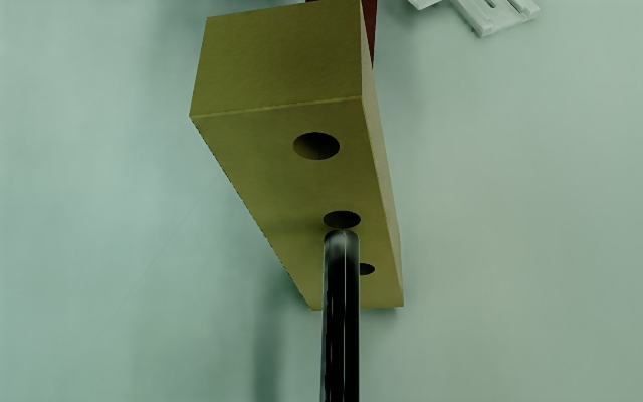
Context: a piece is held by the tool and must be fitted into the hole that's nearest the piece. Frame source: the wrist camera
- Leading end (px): (341, 234)
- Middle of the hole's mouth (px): (341, 219)
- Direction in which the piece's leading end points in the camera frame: [0.03, -0.90, 0.43]
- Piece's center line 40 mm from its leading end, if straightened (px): (341, 363)
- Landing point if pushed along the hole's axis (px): (341, 222)

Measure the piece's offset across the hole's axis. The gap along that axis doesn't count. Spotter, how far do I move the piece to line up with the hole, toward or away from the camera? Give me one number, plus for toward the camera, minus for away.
+1.8 mm

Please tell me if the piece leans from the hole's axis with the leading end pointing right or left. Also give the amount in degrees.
Right, 1°

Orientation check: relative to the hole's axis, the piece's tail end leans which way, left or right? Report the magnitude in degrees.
Left, 1°

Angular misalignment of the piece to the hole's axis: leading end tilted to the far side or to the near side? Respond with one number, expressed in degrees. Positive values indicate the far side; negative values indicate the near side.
-5
